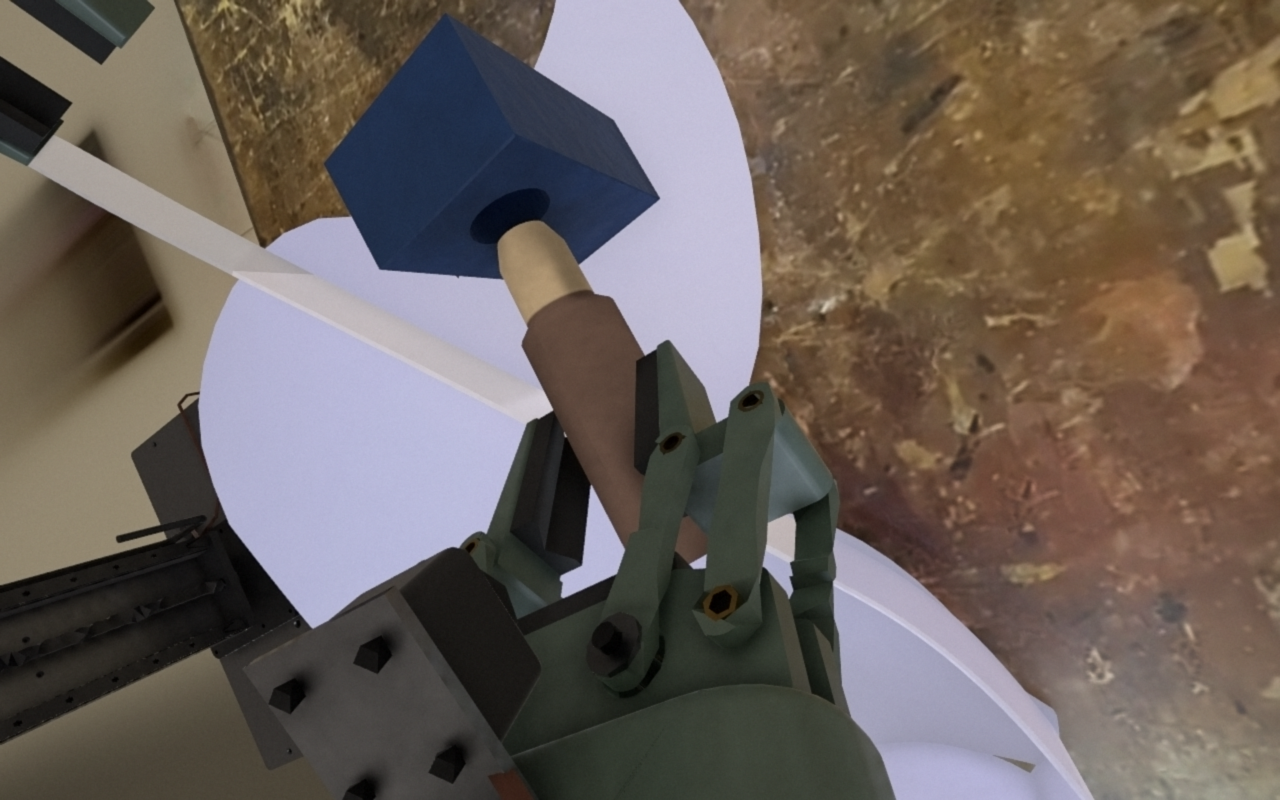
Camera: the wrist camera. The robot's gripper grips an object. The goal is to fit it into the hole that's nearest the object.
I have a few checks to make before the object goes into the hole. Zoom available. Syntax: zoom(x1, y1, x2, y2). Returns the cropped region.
zoom(310, 130, 750, 570)
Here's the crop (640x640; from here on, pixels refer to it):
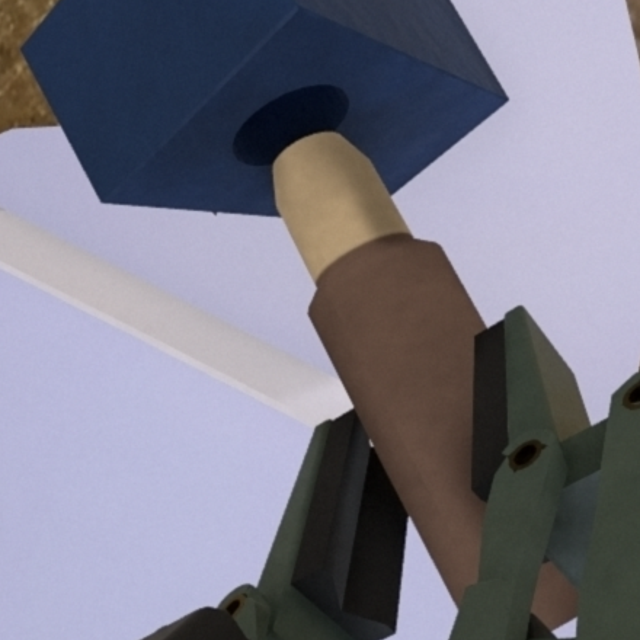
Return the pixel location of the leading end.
[306, 152]
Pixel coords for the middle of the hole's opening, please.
[292, 127]
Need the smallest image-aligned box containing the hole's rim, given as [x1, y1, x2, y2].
[232, 84, 349, 166]
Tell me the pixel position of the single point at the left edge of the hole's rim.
[235, 157]
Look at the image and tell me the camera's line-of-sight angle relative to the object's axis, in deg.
64
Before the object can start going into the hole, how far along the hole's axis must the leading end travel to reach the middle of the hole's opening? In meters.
0.0025 m
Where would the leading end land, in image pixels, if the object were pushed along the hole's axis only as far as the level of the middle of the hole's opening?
[301, 143]
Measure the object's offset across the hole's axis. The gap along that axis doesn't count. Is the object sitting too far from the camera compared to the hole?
Yes
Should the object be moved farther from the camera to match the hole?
No
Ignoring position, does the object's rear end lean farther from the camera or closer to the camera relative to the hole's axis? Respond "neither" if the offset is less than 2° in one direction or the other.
neither
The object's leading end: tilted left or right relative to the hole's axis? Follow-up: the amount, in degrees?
1° right
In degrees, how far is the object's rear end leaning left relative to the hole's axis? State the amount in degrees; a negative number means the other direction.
+1
